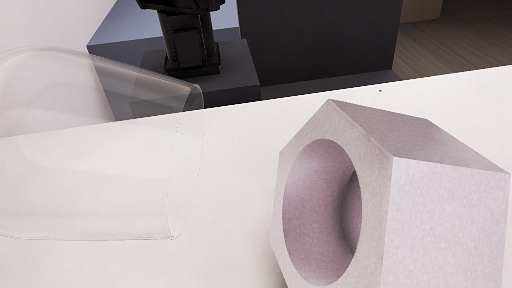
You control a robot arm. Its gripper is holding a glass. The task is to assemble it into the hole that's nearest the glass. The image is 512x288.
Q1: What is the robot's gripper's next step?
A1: Move the glass 14.0 mm down in the image and 2.5 mm farther from the camera. Then slide it straight in.
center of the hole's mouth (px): [314, 209]
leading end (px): [183, 160]
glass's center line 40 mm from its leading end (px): [55, 143]
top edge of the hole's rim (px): [319, 138]
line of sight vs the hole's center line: 57.9 deg
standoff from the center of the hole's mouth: 56.6 mm
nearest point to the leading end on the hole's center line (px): [177, 199]
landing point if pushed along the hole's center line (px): [320, 175]
